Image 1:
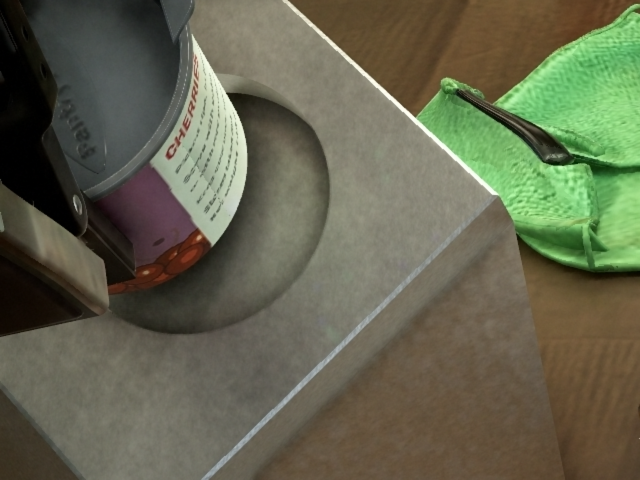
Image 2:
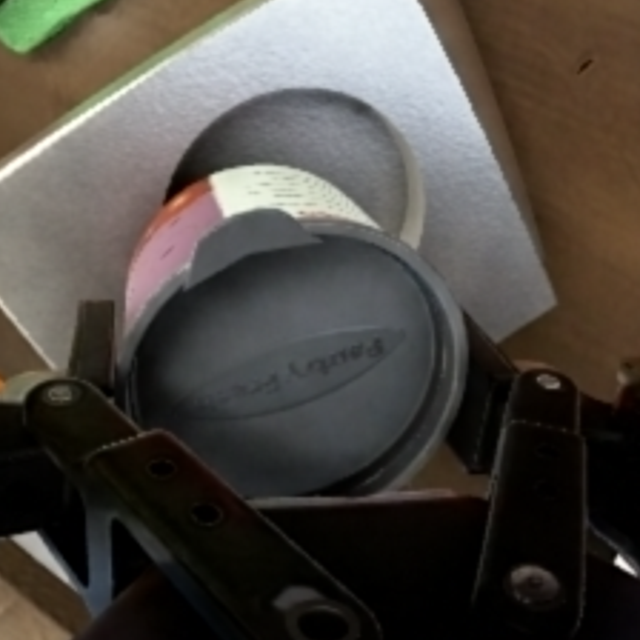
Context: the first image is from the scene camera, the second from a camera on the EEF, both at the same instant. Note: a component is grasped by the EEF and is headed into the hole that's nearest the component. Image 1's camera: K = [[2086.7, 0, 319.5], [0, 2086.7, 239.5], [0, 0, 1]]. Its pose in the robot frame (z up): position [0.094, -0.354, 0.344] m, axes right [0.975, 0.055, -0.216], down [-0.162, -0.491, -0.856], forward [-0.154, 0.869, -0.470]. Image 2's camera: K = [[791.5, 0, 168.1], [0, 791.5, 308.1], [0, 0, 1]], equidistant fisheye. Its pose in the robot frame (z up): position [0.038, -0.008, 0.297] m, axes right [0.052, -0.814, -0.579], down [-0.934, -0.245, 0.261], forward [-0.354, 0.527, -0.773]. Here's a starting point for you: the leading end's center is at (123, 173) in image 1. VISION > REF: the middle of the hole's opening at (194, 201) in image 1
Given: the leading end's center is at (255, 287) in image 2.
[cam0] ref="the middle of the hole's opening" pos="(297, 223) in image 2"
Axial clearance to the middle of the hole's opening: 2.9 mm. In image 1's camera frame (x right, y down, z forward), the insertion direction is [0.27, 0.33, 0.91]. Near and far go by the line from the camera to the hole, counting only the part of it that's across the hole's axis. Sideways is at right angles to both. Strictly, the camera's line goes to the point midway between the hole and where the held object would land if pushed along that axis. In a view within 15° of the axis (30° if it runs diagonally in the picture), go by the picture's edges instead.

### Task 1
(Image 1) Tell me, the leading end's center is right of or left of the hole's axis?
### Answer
left

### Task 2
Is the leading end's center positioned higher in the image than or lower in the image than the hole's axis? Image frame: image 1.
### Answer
higher

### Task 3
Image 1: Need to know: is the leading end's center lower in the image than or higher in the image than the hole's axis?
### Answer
higher

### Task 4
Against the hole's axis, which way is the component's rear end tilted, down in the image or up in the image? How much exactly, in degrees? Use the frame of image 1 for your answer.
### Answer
up, 1°
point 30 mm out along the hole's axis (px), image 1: (149, 154)
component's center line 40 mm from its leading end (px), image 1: (60, 103)
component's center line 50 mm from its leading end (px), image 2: (296, 393)
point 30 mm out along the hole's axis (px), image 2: (331, 271)
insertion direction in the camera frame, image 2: [-0.08, -0.42, 0.90]
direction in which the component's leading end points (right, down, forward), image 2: [-0.05, -0.41, 0.91]
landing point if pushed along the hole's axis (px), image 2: (252, 282)
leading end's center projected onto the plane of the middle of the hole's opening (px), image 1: (128, 177)
